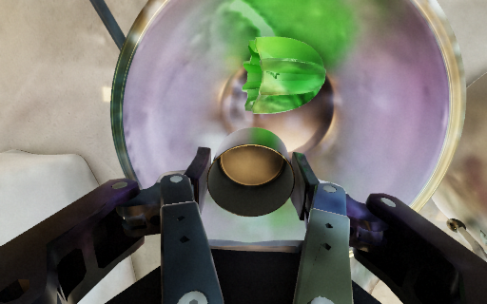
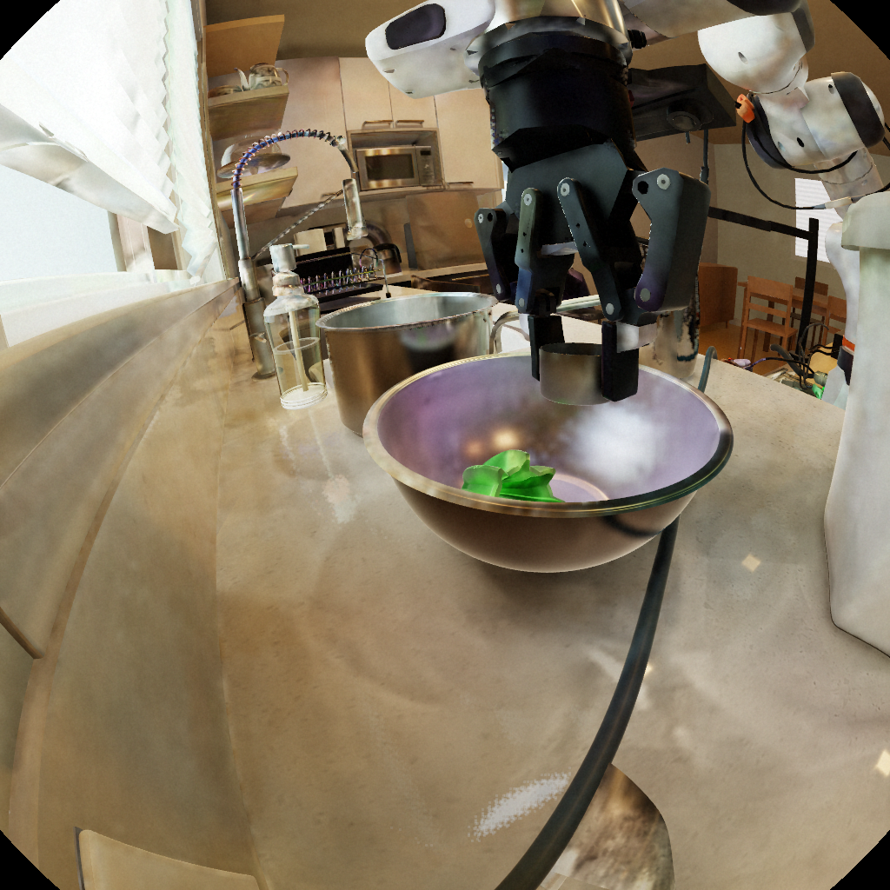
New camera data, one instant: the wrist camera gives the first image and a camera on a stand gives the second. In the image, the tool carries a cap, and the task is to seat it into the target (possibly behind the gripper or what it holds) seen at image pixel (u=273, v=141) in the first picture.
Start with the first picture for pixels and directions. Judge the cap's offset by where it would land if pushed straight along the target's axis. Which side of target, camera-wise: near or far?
Far.
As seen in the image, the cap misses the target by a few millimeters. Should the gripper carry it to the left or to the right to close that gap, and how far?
To the right, 11.3 mm
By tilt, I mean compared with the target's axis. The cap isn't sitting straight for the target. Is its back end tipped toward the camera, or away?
Away
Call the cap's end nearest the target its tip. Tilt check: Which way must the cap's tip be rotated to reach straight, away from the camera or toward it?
The tip must be rotated 5° away from the camera.
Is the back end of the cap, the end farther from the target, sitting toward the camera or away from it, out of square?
Away from it
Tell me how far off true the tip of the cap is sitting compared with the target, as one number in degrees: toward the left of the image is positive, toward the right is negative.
5°
